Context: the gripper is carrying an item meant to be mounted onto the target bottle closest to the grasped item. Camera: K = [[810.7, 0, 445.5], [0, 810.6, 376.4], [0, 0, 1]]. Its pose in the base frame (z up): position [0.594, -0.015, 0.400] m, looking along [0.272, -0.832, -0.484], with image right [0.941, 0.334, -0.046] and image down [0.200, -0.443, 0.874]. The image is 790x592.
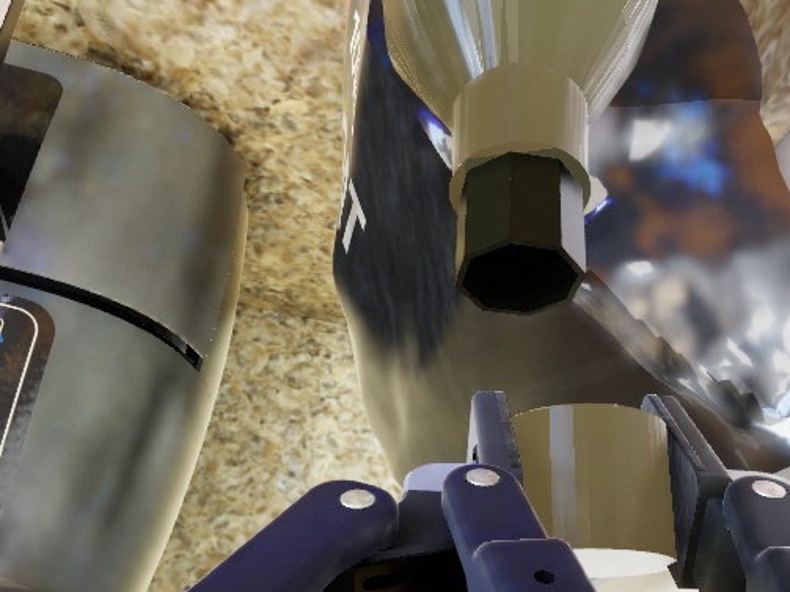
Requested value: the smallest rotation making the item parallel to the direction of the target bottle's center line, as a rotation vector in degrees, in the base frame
[-6, -4, 0]
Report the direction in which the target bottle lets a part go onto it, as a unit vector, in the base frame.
[0.00, 0.00, -1.00]
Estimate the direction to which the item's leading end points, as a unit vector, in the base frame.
[-0.06, 0.11, -0.99]
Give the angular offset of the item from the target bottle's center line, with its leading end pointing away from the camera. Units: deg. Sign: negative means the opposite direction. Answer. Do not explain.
-7
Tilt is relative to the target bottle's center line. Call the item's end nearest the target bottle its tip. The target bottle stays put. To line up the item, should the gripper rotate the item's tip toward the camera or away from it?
Rotate the tip 7° away from the camera.
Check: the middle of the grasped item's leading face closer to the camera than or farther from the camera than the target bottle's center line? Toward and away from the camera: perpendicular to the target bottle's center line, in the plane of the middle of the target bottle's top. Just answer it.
Farther
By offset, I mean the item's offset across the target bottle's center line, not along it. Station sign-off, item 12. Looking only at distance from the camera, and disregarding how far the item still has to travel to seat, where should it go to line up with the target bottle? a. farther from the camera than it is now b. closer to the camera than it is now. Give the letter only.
b
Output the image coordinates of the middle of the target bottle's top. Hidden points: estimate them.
(519, 280)
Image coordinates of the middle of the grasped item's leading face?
(580, 430)
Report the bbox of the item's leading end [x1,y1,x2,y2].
[497, 401, 665, 454]
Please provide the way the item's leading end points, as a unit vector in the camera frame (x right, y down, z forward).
[0.02, -0.93, 0.37]
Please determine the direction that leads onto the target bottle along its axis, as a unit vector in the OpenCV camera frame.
[0.05, -0.87, 0.48]
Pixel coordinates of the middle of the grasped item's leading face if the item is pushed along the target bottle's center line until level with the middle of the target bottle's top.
(575, 304)
